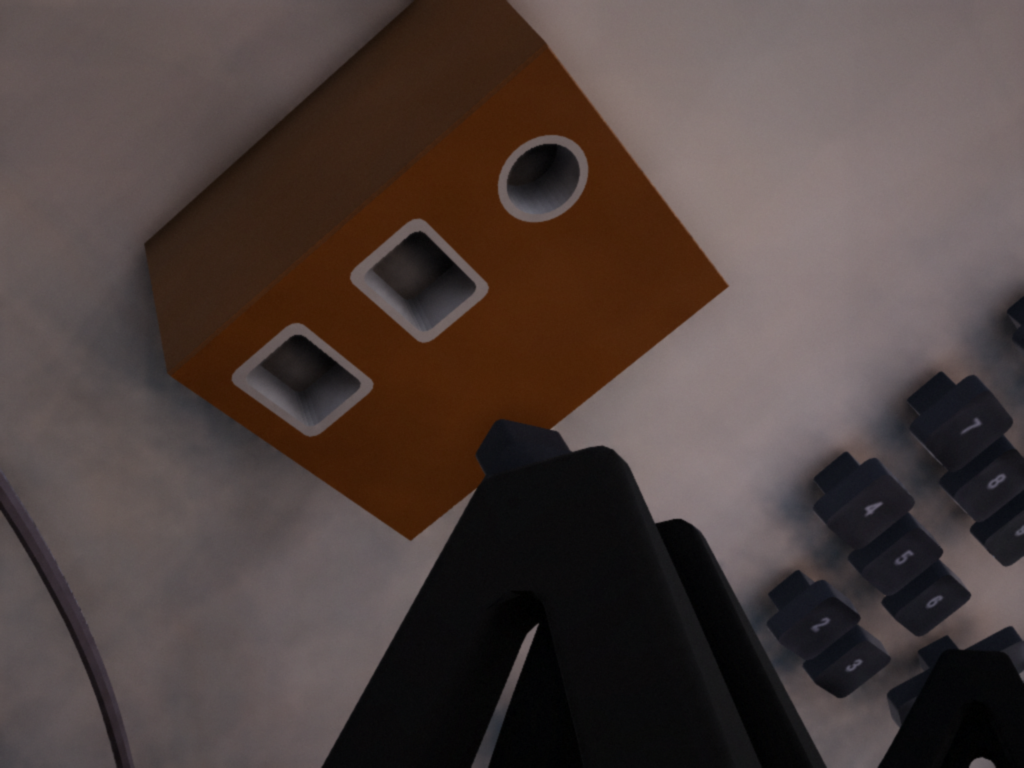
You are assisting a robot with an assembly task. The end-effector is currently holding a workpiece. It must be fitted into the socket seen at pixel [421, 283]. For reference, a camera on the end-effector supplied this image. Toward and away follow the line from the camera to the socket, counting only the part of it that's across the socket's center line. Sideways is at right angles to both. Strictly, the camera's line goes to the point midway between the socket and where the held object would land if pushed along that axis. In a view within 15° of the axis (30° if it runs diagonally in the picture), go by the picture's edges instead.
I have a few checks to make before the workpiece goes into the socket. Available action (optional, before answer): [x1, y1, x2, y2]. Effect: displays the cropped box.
[270, 190, 610, 530]
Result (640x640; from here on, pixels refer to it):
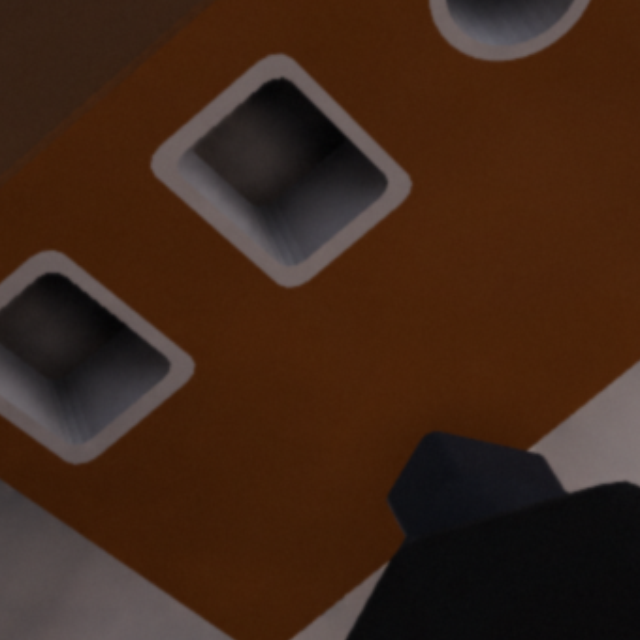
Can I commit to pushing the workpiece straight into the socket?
No. Turn the workpiece 24° clockwise, as seen from its tail end. Shift the workpiece 1.2 mm left and 9.7 mm to the near side. Then push it straight in.
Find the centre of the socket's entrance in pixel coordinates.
(284, 175)
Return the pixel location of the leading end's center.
(466, 480)
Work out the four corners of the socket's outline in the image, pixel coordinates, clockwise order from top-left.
(168, 165), (279, 70), (395, 184), (289, 273)
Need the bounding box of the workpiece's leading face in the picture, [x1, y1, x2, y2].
[381, 428, 550, 529]
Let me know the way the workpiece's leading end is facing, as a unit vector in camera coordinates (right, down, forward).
[-0.36, -0.59, 0.73]
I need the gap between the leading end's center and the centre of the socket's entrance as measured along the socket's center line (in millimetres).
20.4 mm
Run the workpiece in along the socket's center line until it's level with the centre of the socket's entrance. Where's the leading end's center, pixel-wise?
(359, 276)
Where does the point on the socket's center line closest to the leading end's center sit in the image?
(388, 377)
